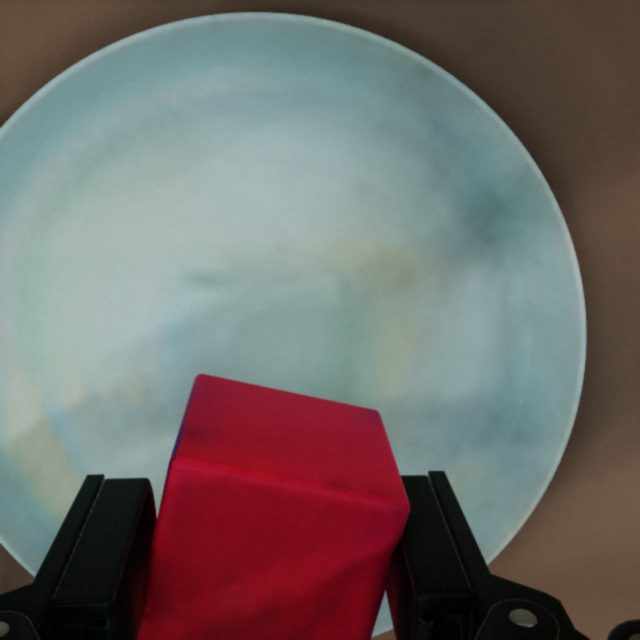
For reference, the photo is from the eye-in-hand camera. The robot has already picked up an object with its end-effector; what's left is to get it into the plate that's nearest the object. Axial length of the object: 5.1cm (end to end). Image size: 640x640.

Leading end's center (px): [269, 473]
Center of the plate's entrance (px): [264, 361]
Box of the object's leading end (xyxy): [161, 370, 381, 567]
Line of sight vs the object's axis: 27°
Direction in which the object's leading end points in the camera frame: [-0.05, -0.27, 0.96]

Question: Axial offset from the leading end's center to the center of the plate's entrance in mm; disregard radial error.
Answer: Can't tell exactly from nearly end-on: probably 0 to 22 mm. A side view would help.
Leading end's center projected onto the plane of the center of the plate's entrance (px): [269, 458]

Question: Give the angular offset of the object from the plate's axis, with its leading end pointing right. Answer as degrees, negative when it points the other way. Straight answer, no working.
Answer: 1

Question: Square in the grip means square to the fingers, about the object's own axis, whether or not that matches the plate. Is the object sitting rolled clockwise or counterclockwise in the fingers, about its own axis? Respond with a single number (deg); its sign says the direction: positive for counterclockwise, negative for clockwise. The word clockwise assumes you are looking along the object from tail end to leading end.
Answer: -13

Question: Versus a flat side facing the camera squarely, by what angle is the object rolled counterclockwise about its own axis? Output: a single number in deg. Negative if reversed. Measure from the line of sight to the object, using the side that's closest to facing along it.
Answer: -12

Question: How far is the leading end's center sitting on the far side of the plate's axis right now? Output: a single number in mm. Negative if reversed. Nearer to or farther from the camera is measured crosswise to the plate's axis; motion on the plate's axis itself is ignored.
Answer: 28.3

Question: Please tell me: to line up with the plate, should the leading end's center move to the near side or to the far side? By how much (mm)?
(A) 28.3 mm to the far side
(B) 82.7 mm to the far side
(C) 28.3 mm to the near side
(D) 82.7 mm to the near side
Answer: C

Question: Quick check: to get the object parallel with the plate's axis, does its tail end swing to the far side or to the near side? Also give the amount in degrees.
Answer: Near side, 5°

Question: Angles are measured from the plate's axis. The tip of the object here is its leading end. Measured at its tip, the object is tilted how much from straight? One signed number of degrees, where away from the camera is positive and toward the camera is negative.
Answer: -5°
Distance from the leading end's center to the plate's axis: 28.3 mm
